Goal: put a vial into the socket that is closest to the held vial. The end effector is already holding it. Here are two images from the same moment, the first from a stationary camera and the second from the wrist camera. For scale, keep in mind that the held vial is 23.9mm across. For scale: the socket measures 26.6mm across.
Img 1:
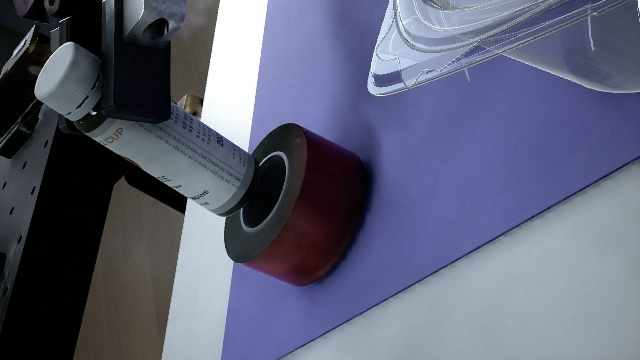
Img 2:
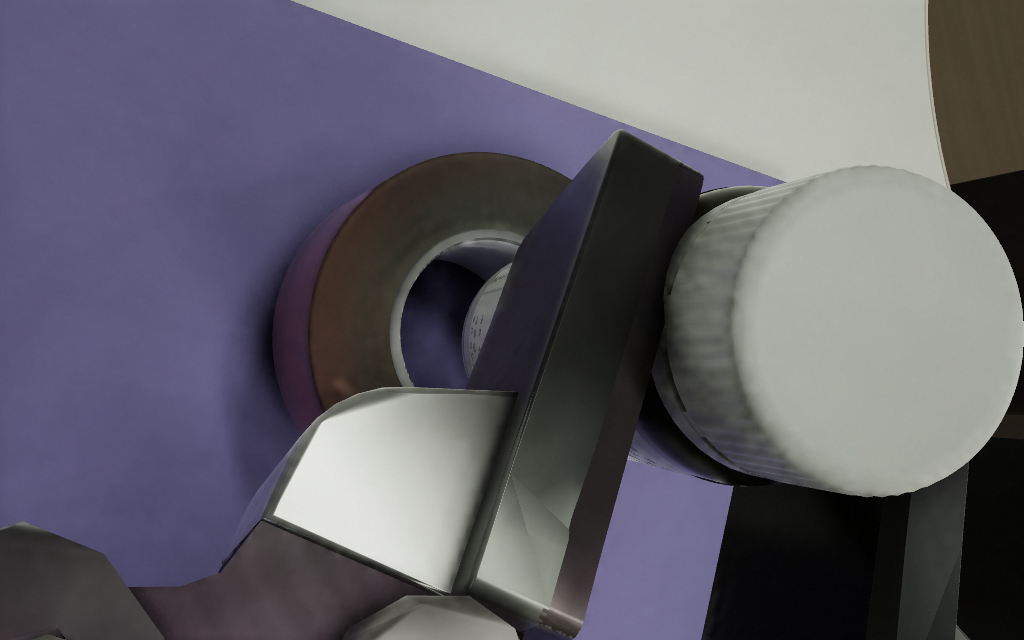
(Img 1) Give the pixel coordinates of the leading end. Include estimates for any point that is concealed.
[238, 188]

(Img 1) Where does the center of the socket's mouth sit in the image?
[263, 191]

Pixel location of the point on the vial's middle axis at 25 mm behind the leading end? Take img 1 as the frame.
[183, 152]

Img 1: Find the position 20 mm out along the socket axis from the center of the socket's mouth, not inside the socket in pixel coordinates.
[214, 169]

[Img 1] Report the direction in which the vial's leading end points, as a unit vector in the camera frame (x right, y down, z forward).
[0.70, 0.48, 0.53]

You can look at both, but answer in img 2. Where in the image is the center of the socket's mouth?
[493, 335]

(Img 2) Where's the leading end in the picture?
[545, 344]

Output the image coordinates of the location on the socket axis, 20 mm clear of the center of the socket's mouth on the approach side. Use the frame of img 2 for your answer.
[558, 329]

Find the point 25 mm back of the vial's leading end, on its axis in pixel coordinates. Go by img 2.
[607, 341]

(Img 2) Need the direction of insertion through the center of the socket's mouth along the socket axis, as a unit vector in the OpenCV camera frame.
[-0.41, 0.05, 0.91]

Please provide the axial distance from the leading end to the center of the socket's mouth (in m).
0.0072

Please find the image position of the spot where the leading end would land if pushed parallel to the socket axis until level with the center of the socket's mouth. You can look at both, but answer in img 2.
[523, 345]

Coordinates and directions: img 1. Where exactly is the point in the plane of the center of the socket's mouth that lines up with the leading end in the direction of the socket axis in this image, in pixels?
[256, 195]

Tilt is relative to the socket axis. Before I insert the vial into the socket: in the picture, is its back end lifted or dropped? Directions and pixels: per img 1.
Lifted

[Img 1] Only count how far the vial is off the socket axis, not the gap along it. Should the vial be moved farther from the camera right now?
No

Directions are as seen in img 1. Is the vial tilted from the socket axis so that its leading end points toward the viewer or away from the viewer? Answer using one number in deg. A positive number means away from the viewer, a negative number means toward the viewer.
6

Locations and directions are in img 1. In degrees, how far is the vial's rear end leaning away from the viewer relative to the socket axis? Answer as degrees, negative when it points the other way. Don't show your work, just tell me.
-6

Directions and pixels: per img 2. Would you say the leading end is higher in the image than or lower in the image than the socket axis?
Lower

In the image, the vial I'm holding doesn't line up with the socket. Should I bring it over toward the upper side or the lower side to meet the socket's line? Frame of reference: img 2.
upper

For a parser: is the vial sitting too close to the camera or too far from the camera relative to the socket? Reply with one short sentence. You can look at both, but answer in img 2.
It is too far from the camera.
